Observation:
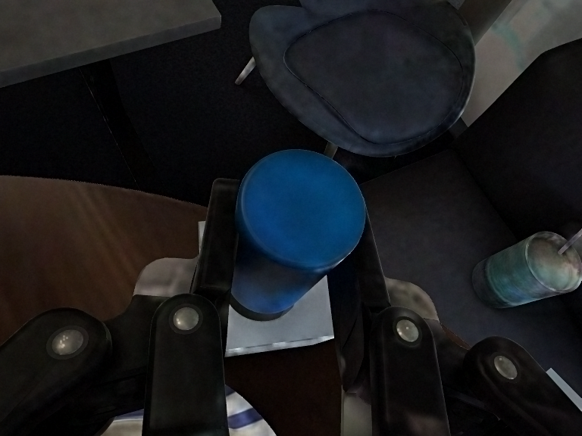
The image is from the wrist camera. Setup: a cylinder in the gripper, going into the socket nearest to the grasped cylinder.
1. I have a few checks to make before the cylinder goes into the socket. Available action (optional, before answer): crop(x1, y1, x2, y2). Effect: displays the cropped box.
crop(160, 170, 400, 410)
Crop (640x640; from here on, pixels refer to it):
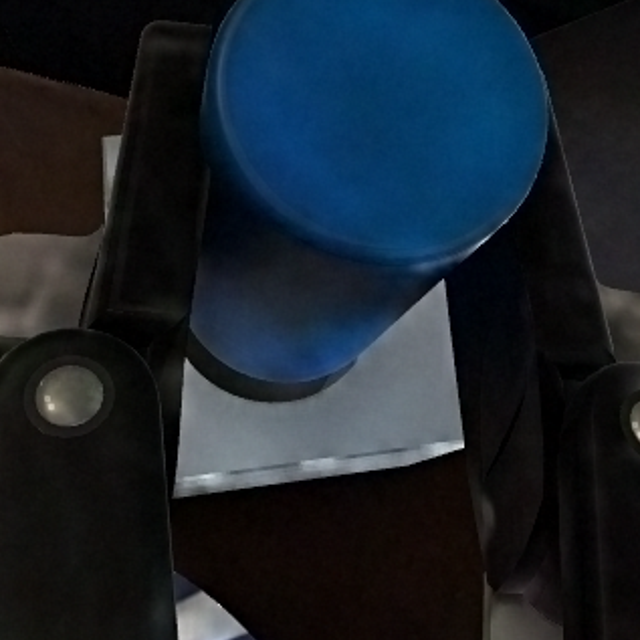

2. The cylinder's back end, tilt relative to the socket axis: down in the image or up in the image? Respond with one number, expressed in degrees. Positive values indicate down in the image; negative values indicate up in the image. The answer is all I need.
-0.7

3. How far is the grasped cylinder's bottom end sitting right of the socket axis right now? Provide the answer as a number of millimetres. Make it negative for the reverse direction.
-1

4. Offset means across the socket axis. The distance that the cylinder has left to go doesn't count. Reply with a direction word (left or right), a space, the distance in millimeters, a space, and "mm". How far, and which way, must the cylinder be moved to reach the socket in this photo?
right 1 mm

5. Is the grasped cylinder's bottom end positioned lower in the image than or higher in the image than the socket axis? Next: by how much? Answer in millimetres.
lower, 2 mm

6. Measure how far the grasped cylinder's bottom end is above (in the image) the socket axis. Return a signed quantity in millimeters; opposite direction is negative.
-2

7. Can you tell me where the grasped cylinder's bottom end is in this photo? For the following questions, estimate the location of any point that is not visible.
(284, 272)

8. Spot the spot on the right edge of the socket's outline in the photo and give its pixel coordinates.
(377, 298)

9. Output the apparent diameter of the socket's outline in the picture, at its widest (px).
213 px

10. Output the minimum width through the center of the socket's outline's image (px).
207 px

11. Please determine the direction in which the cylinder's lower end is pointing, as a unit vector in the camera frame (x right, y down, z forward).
[-0.19, 0.37, 0.91]

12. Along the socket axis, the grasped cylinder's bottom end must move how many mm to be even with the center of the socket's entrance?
Can't tell exactly when looking along the axis: probably 9 to 27 mm. A look from the side would help.

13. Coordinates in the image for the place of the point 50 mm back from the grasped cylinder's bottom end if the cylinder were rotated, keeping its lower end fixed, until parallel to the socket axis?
(362, 140)

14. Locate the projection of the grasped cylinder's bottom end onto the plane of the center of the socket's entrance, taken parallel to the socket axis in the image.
(264, 307)

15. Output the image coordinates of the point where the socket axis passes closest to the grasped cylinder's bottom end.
(294, 257)

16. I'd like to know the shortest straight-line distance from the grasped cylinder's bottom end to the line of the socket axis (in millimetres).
3 mm
